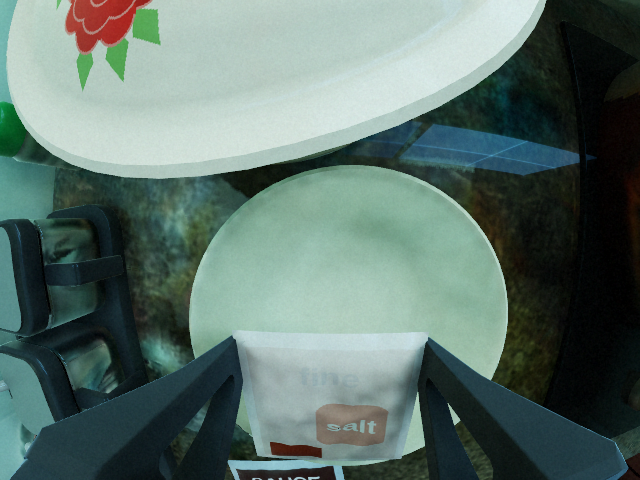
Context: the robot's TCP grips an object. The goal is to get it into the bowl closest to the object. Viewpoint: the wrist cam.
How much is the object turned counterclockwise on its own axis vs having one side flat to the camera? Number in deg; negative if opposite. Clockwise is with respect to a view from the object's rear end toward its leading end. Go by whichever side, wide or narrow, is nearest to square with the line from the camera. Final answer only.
1
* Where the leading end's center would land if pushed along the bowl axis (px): (331, 370)

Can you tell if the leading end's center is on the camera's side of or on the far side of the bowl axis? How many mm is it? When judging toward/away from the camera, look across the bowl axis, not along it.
Far side, 14.2 mm

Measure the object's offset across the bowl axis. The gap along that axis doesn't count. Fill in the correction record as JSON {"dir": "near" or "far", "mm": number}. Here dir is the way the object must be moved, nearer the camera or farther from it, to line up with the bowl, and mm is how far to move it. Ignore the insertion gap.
{"dir": "near", "mm": 14.2}

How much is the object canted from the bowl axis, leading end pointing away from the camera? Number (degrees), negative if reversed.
-12

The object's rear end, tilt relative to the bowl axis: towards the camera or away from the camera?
Away
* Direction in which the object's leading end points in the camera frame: [0.05, -0.27, 0.96]
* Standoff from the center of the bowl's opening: 33.8 mm
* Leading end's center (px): (329, 410)
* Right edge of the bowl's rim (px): (503, 327)
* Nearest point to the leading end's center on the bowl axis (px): (356, 377)
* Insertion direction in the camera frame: [0.05, -0.06, 1.00]
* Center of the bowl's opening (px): (352, 342)
